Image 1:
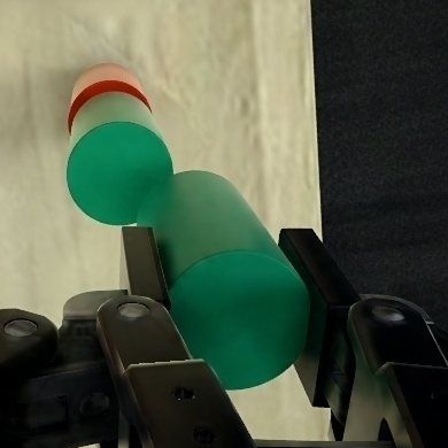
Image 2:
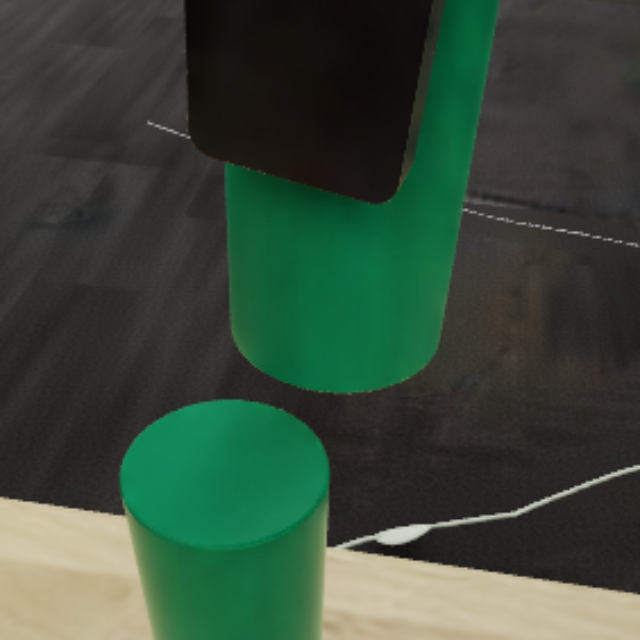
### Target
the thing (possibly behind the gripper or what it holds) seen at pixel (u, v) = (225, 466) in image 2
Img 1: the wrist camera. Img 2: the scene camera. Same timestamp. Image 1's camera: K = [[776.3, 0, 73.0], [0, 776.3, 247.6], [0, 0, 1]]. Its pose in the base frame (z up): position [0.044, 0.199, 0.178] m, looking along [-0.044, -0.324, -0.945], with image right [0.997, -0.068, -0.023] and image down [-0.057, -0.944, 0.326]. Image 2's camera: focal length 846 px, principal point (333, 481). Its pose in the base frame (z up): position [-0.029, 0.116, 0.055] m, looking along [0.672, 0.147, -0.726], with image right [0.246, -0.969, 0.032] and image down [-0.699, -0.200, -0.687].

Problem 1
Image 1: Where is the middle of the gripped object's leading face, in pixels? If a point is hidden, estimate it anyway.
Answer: (192, 224)
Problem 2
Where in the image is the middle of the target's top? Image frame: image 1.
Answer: (119, 175)
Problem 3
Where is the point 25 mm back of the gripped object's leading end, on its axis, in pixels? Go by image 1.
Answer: (207, 258)
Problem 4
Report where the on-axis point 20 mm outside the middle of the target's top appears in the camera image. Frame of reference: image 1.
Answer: (122, 194)
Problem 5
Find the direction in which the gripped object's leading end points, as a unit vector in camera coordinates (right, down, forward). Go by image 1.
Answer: [0.01, -0.34, 0.94]
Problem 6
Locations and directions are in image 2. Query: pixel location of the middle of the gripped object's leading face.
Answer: (335, 327)
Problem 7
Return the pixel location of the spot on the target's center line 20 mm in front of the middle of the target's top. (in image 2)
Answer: (215, 353)
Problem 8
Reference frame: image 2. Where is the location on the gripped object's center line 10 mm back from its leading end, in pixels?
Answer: (339, 265)
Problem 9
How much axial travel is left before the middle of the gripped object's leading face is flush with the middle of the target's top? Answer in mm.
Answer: 13.5 mm
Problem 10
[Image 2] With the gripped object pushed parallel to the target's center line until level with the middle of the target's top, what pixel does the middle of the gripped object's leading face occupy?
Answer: (332, 400)
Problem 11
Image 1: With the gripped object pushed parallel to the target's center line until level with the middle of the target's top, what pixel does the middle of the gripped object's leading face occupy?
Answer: (186, 209)
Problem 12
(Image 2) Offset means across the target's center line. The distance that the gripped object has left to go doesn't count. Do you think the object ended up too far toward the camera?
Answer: No
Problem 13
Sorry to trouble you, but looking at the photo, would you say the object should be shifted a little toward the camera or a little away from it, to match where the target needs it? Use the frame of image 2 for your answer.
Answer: toward
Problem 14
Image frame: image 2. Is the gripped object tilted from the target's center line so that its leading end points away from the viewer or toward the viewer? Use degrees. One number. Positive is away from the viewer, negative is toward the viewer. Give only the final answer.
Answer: -1
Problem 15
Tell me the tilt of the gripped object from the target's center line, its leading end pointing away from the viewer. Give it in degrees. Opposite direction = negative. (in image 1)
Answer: -1
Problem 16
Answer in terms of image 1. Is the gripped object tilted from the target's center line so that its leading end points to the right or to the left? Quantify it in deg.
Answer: 1° left
